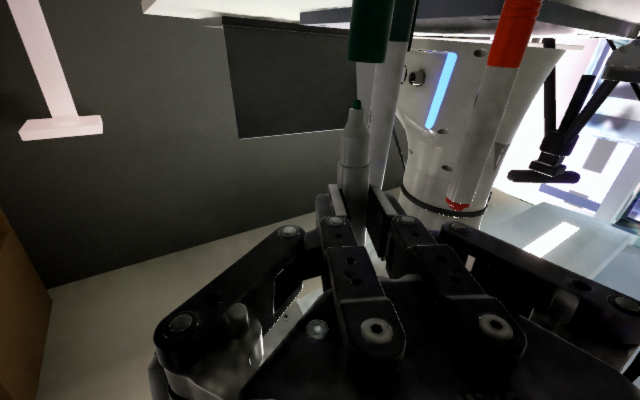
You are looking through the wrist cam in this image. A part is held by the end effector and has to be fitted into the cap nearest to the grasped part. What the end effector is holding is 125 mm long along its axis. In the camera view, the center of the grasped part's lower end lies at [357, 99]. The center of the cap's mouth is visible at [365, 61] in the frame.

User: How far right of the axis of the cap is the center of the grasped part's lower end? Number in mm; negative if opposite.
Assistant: -1.6
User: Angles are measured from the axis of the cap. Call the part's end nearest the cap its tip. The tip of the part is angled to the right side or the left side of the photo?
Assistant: It is angled to the left side.
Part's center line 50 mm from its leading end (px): [352, 197]
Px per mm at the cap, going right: 2.4
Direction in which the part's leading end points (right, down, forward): [-0.01, -0.89, -0.46]
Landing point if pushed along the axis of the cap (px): [361, 60]
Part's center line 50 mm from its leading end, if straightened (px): [347, 196]
